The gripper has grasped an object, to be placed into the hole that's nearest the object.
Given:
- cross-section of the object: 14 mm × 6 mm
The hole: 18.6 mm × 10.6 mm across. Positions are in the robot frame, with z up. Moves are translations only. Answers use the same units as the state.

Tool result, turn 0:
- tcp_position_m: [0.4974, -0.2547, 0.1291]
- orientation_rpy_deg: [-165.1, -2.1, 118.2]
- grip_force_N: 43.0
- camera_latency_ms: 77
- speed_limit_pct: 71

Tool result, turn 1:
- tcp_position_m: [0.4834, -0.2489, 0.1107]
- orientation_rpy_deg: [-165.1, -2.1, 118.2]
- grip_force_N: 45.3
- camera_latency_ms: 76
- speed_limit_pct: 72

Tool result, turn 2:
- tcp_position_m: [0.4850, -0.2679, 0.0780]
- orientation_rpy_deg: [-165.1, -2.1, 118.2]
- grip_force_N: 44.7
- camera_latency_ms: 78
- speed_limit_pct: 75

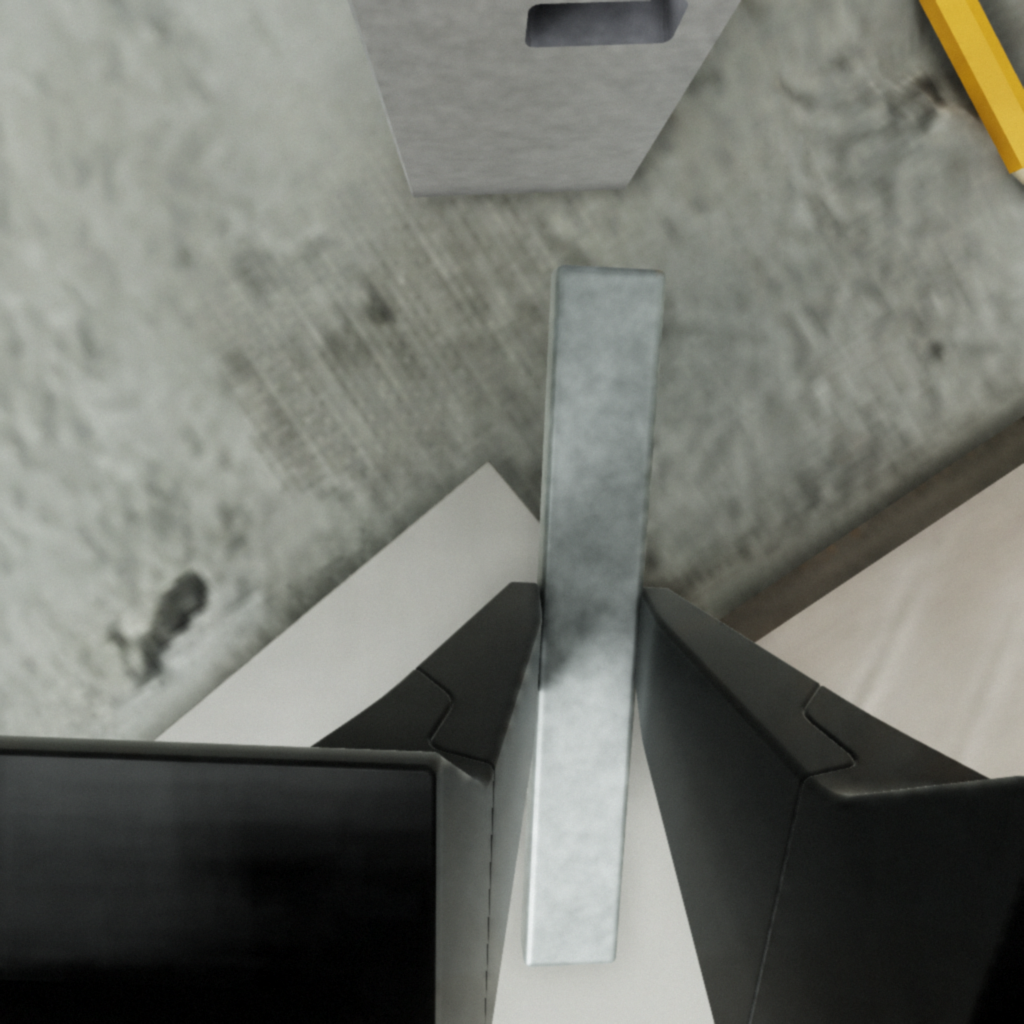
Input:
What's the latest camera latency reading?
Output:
78 ms
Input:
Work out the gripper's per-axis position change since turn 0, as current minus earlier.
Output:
[-0.0124, -0.0132, -0.0511]
